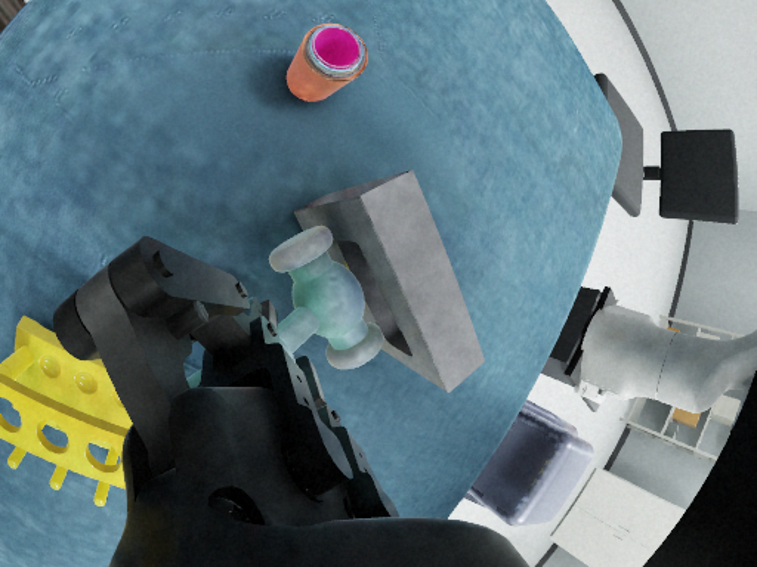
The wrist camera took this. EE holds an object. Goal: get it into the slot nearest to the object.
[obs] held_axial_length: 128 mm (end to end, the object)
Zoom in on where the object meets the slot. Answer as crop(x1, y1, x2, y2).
crop(160, 120, 470, 430)
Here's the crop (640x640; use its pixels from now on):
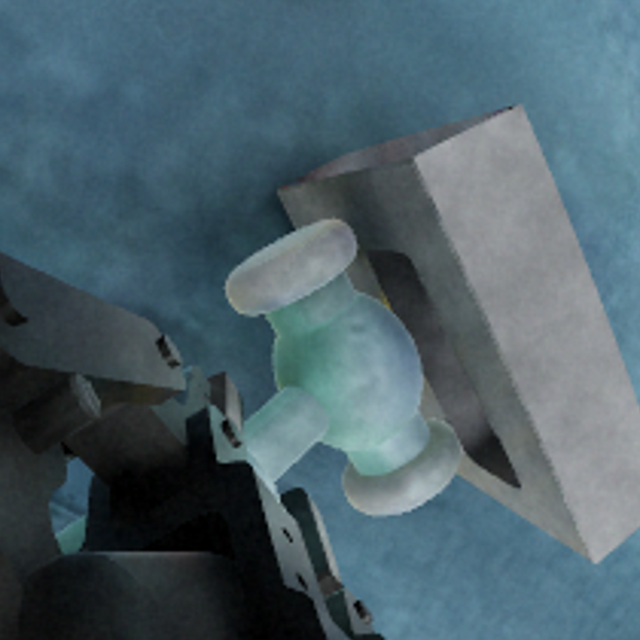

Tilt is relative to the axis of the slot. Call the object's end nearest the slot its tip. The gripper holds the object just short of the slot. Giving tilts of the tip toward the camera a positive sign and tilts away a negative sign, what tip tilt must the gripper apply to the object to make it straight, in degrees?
+23°

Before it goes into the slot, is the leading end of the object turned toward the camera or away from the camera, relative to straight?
away

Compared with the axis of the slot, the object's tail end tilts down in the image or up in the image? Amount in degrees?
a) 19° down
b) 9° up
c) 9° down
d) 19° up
c

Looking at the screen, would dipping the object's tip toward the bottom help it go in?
Yes

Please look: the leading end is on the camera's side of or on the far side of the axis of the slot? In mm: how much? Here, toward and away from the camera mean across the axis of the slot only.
Unclear from this view: somewhere between 8.0 mm to the camera's side and 4.0 mm to the far side. I'd look again from closer, or from another side.
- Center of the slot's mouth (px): (443, 371)
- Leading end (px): (390, 333)
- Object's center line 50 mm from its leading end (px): (264, 447)
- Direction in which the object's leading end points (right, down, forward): [0.53, -0.53, 0.66]
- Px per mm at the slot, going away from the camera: 1.1
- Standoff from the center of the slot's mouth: 6.6 mm
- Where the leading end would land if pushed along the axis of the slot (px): (410, 321)
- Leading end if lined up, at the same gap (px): (424, 384)
